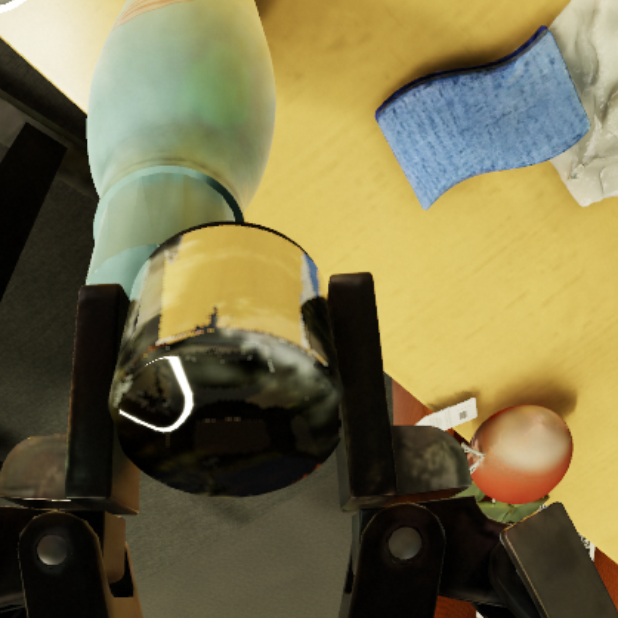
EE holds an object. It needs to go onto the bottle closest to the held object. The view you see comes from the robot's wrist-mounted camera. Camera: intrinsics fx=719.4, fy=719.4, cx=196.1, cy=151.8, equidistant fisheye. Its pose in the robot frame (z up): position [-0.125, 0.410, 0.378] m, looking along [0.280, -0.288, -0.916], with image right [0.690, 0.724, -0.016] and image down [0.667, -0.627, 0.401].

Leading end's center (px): (229, 302)
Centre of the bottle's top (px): (162, 313)
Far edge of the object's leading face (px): (225, 371)
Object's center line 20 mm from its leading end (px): (229, 372)
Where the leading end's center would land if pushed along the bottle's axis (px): (229, 294)
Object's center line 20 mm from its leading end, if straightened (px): (232, 370)

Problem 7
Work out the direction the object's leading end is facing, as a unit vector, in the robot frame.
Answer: [0.00, 0.03, -1.00]

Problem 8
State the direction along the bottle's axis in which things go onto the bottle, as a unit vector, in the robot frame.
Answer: [0.00, 0.00, -1.00]

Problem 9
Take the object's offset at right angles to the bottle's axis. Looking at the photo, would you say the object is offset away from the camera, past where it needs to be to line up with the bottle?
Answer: No

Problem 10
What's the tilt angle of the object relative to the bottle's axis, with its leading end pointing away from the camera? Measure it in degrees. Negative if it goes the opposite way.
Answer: -1

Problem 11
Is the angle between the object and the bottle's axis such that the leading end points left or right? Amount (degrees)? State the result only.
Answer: 1° right

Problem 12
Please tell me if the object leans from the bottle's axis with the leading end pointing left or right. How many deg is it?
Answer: 1° right
